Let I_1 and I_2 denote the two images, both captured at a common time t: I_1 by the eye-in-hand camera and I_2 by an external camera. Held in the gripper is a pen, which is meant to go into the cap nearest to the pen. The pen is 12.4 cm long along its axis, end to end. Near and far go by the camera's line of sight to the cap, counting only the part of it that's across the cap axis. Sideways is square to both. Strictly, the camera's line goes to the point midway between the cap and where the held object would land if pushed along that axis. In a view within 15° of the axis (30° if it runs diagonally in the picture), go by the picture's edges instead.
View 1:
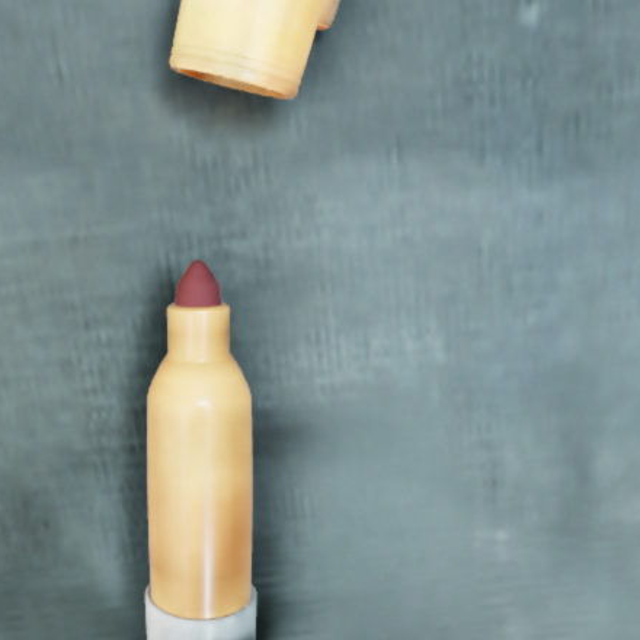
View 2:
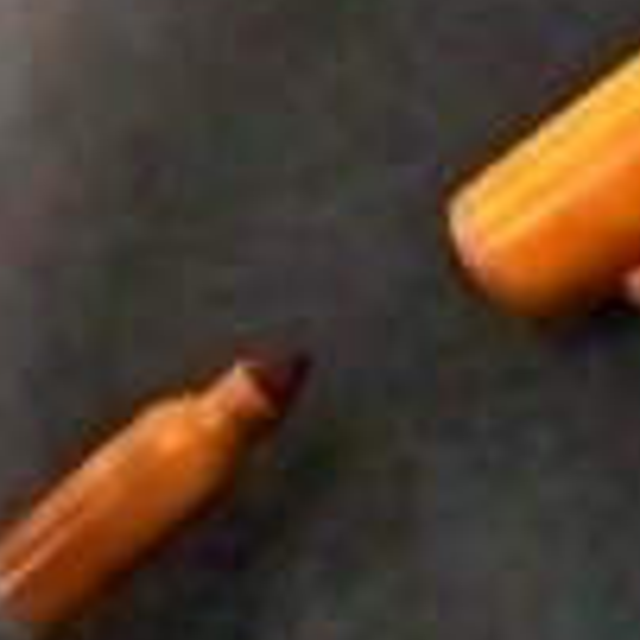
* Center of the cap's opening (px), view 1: (232, 83)
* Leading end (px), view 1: (198, 259)
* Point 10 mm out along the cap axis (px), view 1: (207, 183)
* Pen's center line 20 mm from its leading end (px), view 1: (199, 447)
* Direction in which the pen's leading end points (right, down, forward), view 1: [-0.01, -0.98, -0.22]
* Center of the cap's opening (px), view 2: (505, 261)
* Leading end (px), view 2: (306, 353)
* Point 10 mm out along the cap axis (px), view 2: (408, 328)
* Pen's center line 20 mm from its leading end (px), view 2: (145, 491)
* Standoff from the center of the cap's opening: 17.1 mm
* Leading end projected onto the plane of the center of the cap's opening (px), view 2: (465, 239)
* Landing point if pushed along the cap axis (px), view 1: (241, 82)

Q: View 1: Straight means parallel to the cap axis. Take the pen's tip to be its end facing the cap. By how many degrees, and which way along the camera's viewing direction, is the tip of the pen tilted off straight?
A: 5° away from the camera

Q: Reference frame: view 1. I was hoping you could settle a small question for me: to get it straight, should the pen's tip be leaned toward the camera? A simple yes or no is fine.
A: Yes

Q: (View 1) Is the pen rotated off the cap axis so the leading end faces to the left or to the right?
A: Left

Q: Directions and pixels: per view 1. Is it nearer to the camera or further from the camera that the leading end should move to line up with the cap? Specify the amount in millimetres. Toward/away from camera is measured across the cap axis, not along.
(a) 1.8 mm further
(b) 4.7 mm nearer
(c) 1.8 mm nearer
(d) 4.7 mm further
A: d

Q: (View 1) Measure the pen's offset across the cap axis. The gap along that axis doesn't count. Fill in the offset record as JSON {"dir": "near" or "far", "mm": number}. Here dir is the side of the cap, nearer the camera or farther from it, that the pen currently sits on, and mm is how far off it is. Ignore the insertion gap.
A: {"dir": "near", "mm": 4.7}

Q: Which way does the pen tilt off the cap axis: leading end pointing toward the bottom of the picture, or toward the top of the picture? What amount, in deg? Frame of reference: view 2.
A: Up, 5°

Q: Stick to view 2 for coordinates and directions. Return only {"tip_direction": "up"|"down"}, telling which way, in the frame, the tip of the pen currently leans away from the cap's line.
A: {"tip_direction": "up"}
